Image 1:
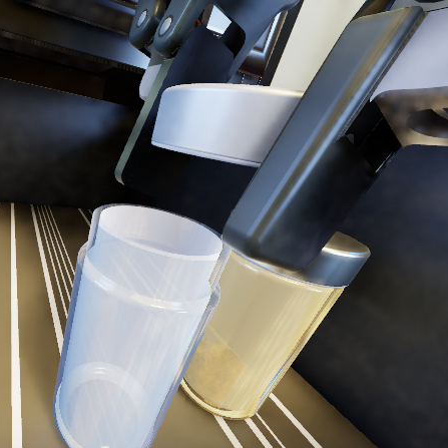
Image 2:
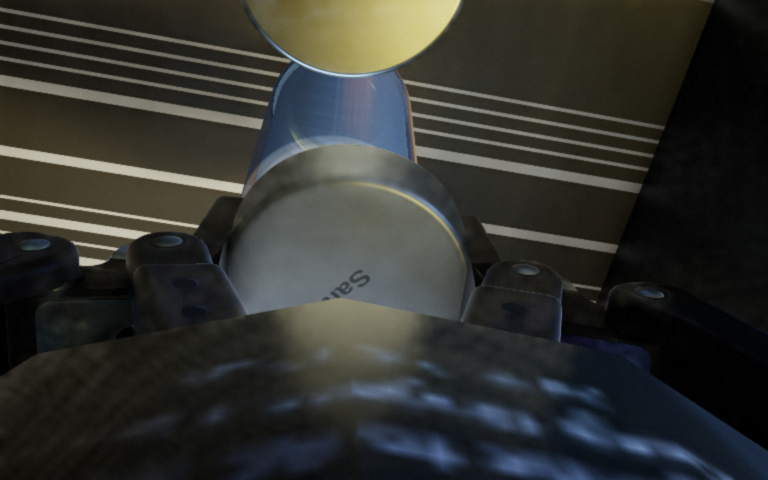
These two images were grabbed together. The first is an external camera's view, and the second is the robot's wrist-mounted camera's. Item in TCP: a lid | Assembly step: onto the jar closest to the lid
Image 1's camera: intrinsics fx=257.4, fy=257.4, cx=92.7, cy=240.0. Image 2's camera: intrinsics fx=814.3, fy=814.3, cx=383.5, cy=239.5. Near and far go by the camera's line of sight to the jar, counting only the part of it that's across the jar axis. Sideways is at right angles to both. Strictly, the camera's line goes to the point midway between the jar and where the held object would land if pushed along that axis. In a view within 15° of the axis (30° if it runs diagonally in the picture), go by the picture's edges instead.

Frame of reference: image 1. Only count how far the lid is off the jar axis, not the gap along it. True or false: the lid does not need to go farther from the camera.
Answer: True

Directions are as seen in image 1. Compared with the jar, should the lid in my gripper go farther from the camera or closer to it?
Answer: It should go closer to the camera.

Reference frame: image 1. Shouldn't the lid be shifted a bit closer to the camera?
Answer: Yes

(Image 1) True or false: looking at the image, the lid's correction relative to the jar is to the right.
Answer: False

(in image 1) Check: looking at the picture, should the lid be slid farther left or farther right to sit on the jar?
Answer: Farther left
